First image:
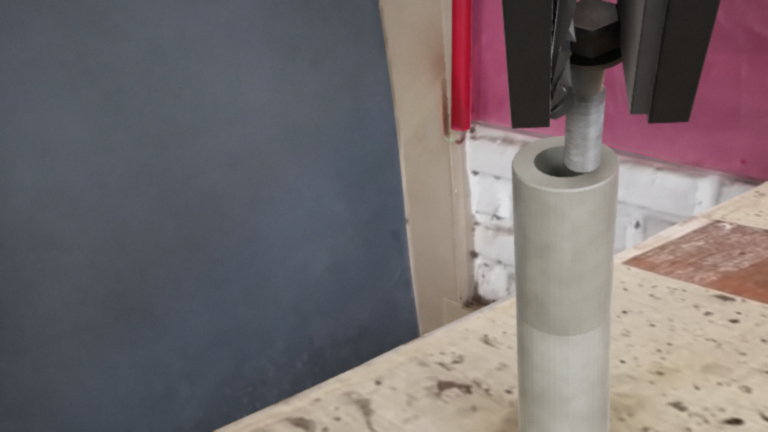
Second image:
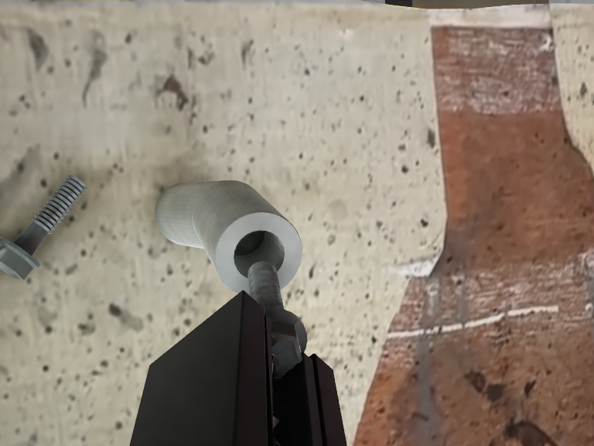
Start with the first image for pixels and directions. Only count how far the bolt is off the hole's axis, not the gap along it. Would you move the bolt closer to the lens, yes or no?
No
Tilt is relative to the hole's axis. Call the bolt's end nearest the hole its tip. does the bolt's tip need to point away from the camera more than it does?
no
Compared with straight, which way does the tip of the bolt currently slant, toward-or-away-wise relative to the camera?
Away from the camera
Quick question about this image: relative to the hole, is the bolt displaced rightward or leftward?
It's displaced rightward.
